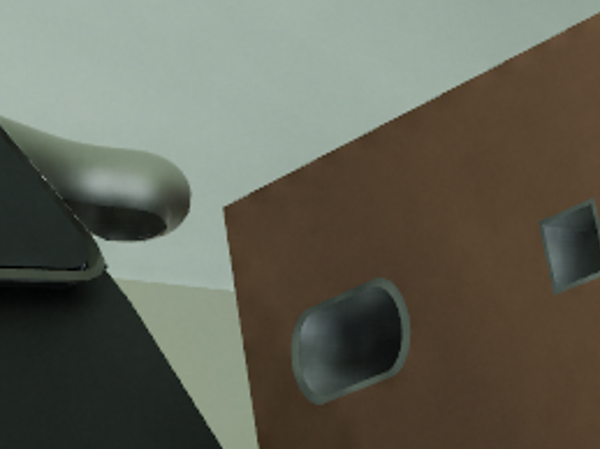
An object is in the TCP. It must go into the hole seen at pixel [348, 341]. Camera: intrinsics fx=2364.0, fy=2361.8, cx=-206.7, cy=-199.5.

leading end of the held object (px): (176, 213)
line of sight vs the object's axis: 54°
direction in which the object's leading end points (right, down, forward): [0.85, 0.35, 0.40]
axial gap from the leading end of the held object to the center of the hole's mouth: 6 mm
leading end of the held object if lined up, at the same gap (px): (274, 332)
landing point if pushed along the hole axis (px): (247, 224)
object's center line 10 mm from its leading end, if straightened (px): (45, 194)
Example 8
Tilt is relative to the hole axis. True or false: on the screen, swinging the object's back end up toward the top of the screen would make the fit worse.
True
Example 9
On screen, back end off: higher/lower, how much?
Higher, 9°
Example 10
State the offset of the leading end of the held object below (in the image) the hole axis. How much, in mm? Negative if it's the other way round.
-6
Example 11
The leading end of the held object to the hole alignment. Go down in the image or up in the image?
down
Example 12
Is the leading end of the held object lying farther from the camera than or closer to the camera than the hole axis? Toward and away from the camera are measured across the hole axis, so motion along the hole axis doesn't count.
farther
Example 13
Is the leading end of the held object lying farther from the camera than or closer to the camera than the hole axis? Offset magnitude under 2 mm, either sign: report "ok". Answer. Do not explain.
farther
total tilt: 9°
